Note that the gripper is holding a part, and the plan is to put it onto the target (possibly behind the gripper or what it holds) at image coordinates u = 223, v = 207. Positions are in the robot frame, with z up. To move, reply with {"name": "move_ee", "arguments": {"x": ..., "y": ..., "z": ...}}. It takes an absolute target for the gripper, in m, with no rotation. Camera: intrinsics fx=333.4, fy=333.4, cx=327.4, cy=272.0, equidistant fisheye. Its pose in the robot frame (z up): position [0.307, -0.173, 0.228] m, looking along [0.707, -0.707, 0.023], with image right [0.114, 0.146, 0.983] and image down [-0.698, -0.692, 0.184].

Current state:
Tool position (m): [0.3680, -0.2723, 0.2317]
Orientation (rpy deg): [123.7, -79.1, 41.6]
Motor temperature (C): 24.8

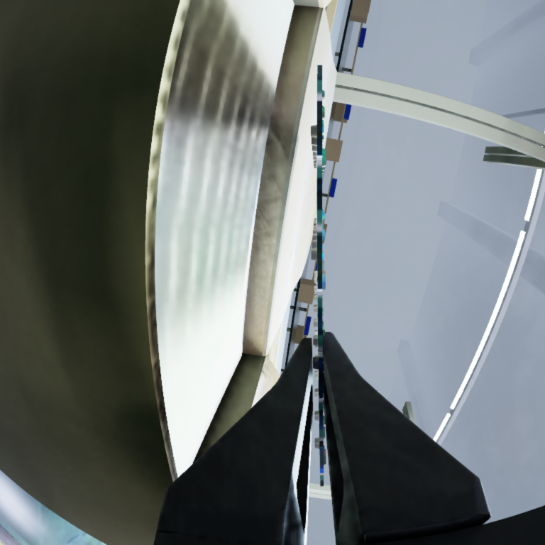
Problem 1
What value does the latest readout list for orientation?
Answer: [123.7, -79.1, 41.6]
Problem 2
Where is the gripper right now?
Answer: [0.3680, -0.2723, 0.2317]
